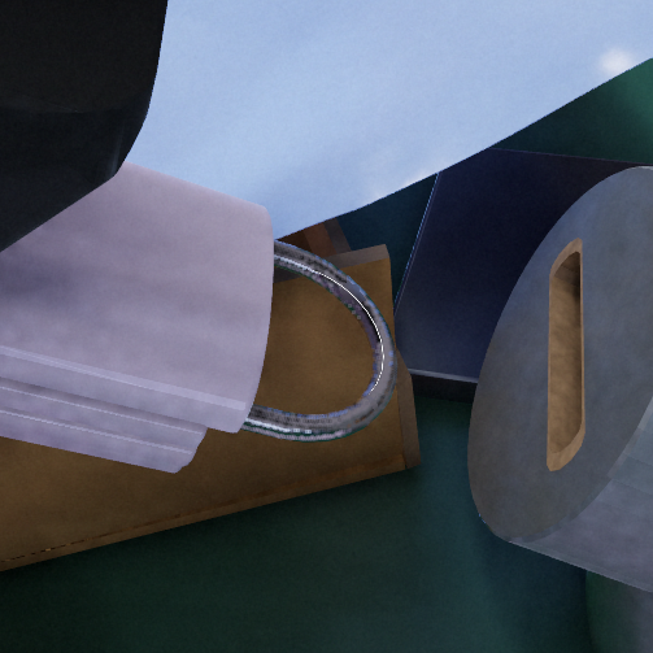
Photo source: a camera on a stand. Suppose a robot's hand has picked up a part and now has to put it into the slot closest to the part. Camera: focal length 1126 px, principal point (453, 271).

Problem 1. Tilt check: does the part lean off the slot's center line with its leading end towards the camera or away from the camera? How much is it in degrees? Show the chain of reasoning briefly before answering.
If it were straight, the part would be seen about 72° from end-on
It's seen about 66° from end-on
Its rear end leans 72 - 66 = 6° towards the camera, so its leading end points away from the camera
=> 6° away
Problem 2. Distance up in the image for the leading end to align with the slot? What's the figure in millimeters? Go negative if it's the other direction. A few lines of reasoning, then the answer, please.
Leading end at (396, 366), slot at (565, 346)
Gap along the axis ≈ 19.6 mm
Pushed straight in, it lands at (514, 413)
Its miss has a component of 81.8 px down in the image
Scale that way ≈ 7.0 px/mm
Offset = 81.8 / 7.0 = 11.7 mm
=> 11.7
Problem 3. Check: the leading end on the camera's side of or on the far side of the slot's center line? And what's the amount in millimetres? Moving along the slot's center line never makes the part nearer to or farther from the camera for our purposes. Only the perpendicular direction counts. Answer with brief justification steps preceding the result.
Leading end at (396, 366), slot at (565, 346)
Gap along the axis ≈ 19.6 mm
Pushed straight in, it lands at (514, 413)
Its miss has a component of 21.7 px away from the camera
Scale that way ≈ 2.93 px/mm
Offset = 21.7 / 2.93 = 7.4 mm
=> 7.4 mm to the far side
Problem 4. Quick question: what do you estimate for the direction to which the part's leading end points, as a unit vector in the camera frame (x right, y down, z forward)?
[0.86, 0.28, 0.42]
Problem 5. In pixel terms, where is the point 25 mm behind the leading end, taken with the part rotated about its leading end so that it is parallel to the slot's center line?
(230, 299)
